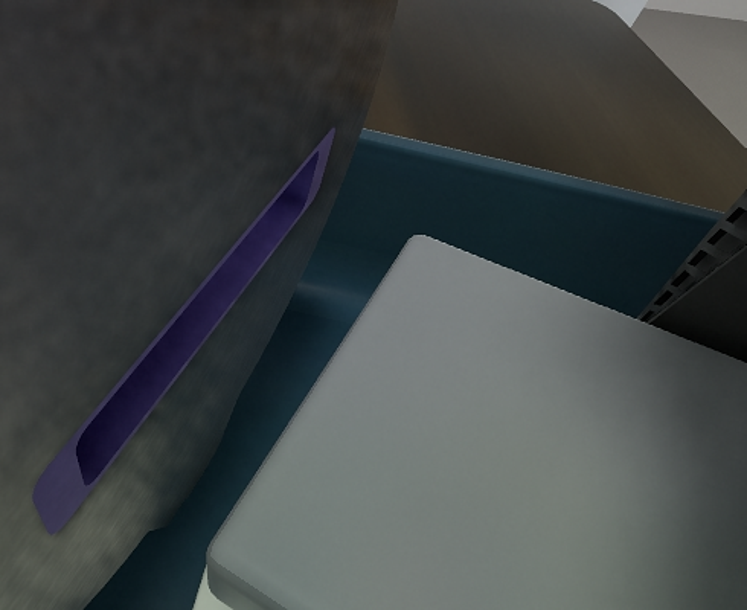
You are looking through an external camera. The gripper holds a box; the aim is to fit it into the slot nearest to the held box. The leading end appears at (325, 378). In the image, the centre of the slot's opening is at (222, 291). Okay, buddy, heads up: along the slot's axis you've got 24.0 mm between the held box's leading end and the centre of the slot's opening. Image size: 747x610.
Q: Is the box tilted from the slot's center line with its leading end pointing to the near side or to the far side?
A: Far side
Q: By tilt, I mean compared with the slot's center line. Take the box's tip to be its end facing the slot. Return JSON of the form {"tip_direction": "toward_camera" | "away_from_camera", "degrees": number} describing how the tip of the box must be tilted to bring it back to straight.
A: {"tip_direction": "toward_camera", "degrees": 6.8}
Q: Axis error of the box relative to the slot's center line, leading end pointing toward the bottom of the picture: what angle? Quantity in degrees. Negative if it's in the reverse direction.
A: 1.1
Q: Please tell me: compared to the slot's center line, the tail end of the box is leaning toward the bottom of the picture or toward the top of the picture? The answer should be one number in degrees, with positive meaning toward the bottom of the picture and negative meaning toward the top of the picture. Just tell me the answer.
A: -1.1
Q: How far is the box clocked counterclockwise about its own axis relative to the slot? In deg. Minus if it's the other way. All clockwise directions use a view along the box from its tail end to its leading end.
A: -0.6
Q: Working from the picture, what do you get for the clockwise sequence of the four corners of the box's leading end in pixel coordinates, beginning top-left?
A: (413, 227), (396, 279), (201, 588), (198, 553)
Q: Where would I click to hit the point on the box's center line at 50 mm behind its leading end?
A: (613, 524)
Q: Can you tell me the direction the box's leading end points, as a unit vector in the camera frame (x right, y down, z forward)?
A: [-0.86, -0.41, 0.31]
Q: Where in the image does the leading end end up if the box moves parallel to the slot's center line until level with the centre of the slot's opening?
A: (212, 318)
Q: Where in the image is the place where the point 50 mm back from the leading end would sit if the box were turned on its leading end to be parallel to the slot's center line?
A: (597, 522)
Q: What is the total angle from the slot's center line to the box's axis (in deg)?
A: 6.9°
